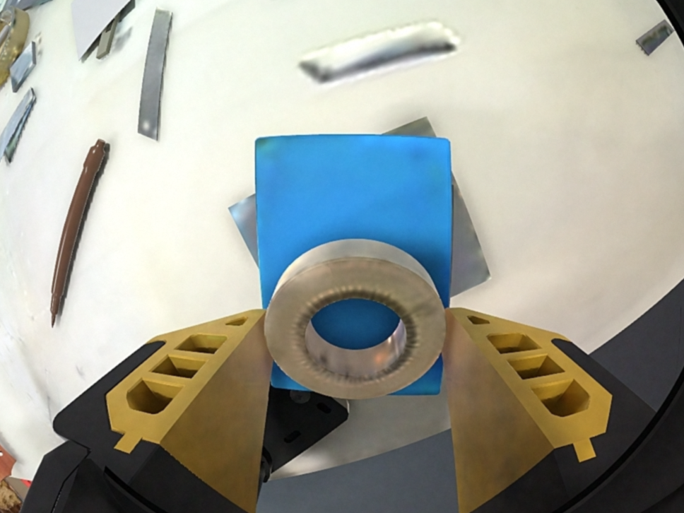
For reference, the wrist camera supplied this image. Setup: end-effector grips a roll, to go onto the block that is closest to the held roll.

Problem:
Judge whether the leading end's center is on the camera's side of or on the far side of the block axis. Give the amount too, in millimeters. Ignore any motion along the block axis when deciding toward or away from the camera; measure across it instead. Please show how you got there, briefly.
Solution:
Leading end at (355, 315), block at (356, 281)
Gap along the axis ≈ 8.3 mm
Pushed straight on, it lands at (355, 306)
Its miss has a component of 25.1 px away from the camera
Scale that way ≈ 2.76 px/mm
Offset = 25.1 / 2.76 = 9.1 mm
=> 9.1 mm to the far side

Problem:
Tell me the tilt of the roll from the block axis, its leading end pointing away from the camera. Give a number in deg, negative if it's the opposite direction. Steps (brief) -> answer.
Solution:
If it were straight, the roll would be seen about 22° from end-on
It's seen about 36° from end-on
Its back end leans 36 - 22 = 14° away from the camera, so its leading end points towards the camera
=> -14

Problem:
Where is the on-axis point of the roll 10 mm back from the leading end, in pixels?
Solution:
(355, 335)

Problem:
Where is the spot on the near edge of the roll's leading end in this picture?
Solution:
(349, 238)

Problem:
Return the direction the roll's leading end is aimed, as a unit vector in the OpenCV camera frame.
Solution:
[0.01, -0.43, 0.91]

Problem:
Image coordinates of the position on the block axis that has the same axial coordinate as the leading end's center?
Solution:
(357, 288)

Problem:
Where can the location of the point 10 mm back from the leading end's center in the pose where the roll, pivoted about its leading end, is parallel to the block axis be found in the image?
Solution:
(356, 328)

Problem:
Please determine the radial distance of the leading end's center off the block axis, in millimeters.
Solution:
9.2
